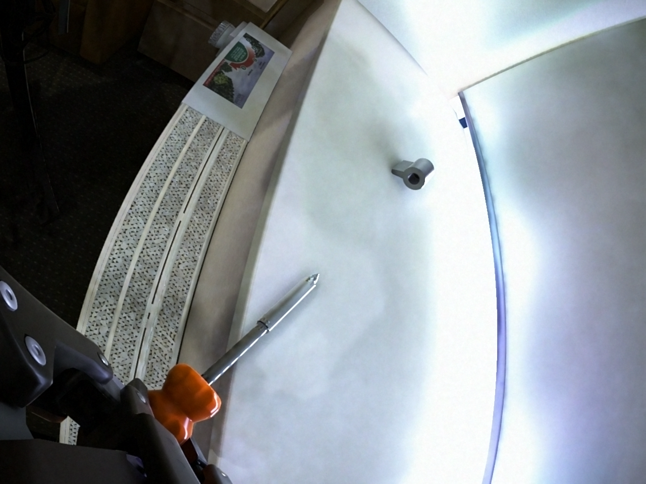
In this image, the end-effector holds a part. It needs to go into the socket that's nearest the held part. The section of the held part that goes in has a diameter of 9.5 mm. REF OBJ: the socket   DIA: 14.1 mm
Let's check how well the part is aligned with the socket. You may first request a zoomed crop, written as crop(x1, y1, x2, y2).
crop(230, 140, 450, 360)
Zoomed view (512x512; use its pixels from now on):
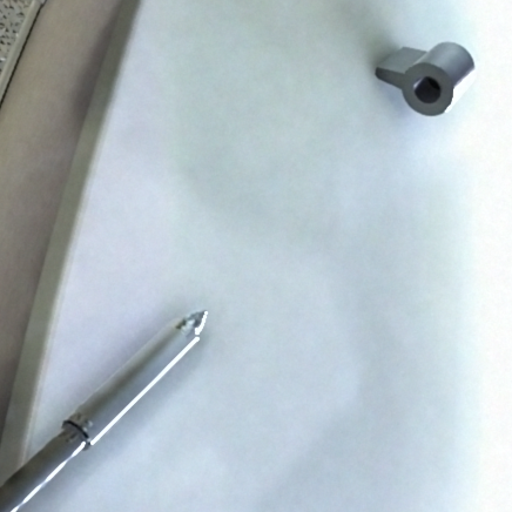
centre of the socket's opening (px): (427, 90)
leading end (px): (205, 311)
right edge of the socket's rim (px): (440, 93)
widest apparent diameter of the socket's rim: 29 px
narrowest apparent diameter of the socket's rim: 25 px
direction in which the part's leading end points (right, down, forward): [0.51, -0.44, 0.74]
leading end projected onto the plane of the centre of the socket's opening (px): (418, 99)
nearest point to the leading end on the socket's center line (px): (216, 299)
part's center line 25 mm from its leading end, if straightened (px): (151, 363)
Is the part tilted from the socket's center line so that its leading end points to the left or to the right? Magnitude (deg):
3.3° left
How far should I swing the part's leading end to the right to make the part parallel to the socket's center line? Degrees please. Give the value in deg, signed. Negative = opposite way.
+3.3
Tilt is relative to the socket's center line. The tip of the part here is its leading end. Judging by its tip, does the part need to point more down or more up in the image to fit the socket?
up
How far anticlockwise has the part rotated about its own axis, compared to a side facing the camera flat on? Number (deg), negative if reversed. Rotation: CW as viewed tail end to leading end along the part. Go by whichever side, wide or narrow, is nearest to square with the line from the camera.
+28.8
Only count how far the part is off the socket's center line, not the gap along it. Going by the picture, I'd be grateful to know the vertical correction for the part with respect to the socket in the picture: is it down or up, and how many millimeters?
Up, 6.4 mm
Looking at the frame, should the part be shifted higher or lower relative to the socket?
Higher
